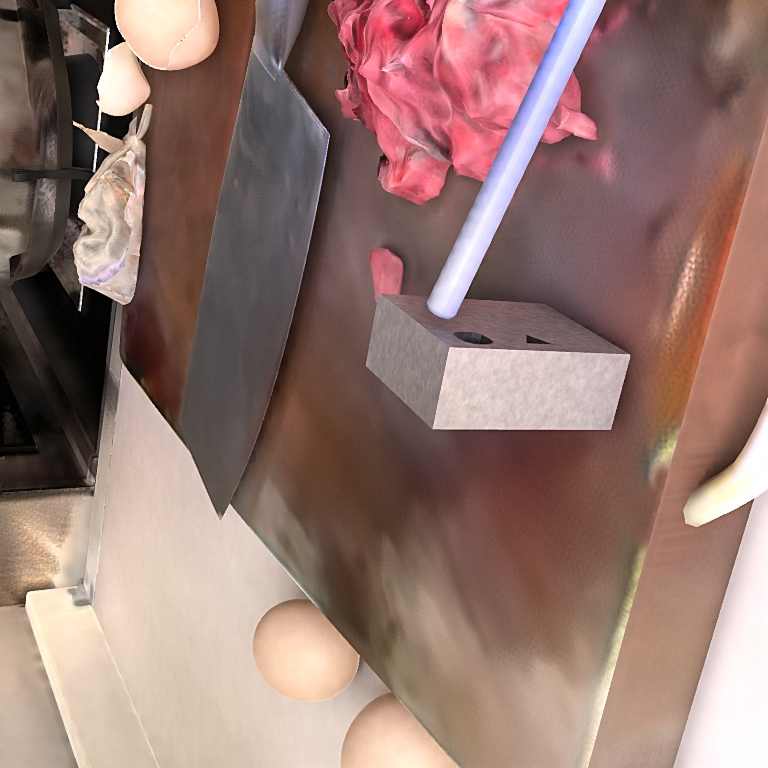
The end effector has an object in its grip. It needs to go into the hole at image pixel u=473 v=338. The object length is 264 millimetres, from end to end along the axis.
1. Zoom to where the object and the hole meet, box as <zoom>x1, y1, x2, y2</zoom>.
<zoom>340, 200, 520, 380</zoom>
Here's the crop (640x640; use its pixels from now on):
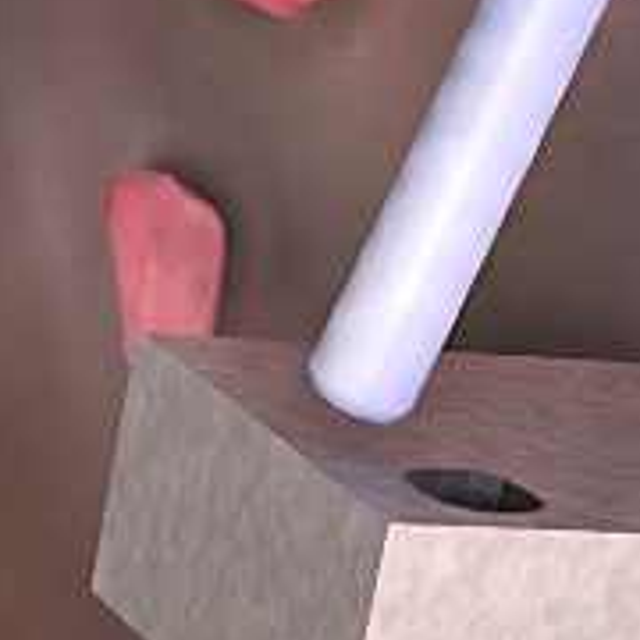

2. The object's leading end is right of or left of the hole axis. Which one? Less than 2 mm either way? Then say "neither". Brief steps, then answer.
Leading end at [352, 403], hole at [474, 490]
Gap along the axis ≈ 3.0 mm
Pushed straight in, it lands at [343, 445]
Its miss has a component of 137.1 px left
Scale that way ≈ 15.04 px/mm
Offset = 137.1 / 15.04 = 9.1 mm
Answer: Left

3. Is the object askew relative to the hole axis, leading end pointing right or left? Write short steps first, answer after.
Leading end at [352, 403]
20 mm back along its center line: [479, 135]
If it were straight, that would be at [410, 111]
The difference has a component of 72.4 px right
At about 15.35 px/mm, that's 72.4 / 15.35 = 4.7 mm
Its tail end leans asin(4.7 / 20) = 14° that way, so its leading end points left
Answer: Left

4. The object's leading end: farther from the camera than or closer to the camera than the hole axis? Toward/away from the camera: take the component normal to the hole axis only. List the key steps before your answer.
Leading end at [352, 403], hole at [474, 490]
Gap along the axis ≈ 3.0 mm
Pushed straight in, it lands at [343, 445]
Its miss has a component of 18.4 px farther from the camera
Scale that way ≈ 4.04 px/mm
Offset = 18.4 / 4.04 = 4.6 mm
Answer: Farther

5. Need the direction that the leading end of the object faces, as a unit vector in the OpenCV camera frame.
[-0.40, 0.85, 0.34]
